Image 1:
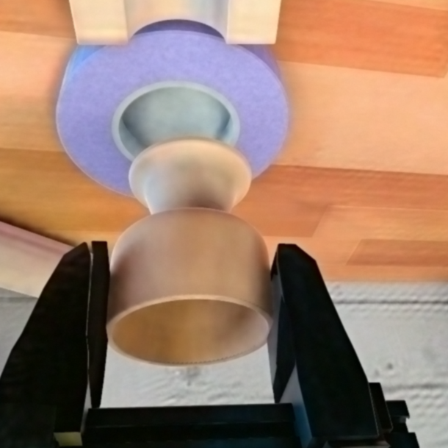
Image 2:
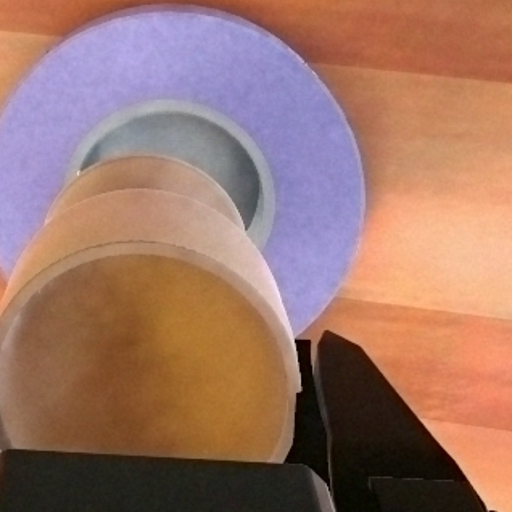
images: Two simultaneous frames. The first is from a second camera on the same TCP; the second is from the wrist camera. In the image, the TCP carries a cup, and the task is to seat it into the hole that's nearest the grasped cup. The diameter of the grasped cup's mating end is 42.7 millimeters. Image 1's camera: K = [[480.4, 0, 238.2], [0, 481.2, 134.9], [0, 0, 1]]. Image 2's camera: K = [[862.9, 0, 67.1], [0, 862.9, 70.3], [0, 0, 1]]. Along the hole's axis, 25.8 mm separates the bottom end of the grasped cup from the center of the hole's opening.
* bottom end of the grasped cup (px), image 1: (191, 177)
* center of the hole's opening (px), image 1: (176, 131)
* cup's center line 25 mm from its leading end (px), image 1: (191, 238)
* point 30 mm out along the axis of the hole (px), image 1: (177, 190)
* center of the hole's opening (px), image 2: (167, 202)
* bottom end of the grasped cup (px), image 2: (143, 252)
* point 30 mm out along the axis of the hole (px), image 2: (166, 252)
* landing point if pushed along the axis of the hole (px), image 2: (147, 209)
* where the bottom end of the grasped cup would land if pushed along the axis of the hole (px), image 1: (189, 127)
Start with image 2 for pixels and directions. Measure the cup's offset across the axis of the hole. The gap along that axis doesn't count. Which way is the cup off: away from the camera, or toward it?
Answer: away
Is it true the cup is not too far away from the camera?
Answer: No
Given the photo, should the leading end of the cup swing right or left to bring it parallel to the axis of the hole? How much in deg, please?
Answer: 1 degree right
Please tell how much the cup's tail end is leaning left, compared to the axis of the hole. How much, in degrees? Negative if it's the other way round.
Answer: -1
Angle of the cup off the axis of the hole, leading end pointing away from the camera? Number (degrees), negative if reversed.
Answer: 1
